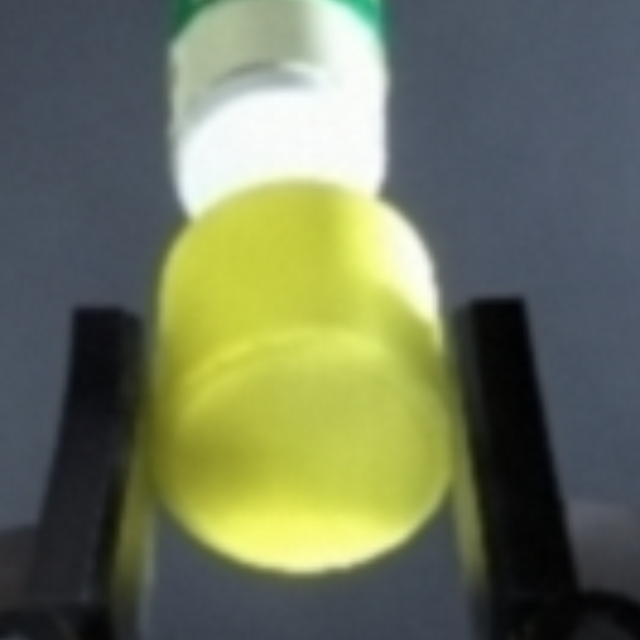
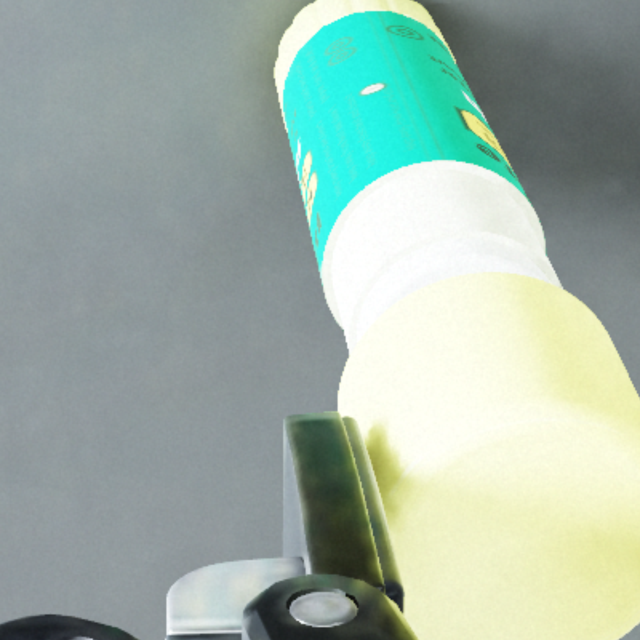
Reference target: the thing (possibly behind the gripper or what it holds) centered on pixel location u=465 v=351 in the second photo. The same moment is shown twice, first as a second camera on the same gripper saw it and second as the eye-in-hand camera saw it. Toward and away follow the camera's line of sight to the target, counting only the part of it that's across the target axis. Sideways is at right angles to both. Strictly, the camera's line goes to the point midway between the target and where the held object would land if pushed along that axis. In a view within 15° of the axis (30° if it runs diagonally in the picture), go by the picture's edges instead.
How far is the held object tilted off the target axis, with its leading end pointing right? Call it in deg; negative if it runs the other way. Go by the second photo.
1

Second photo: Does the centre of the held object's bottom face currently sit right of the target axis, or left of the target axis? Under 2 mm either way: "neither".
neither

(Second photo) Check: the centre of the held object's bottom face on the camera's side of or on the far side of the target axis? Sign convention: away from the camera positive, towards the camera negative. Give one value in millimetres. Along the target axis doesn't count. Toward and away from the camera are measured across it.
-4.5

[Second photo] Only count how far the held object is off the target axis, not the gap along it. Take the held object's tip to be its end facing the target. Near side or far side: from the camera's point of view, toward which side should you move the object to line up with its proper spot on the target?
Far side
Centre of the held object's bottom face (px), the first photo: [297, 295]
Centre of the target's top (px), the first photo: [277, 179]
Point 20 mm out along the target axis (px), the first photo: [277, 270]
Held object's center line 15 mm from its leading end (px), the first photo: [300, 375]
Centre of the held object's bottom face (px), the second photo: [478, 399]
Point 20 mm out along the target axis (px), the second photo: [496, 434]
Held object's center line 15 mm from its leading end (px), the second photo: [503, 472]
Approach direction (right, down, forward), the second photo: [-0.04, -0.48, 0.87]
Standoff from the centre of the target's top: 19.3 mm
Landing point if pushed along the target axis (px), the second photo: [450, 322]
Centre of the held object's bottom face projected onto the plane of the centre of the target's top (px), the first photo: [295, 206]
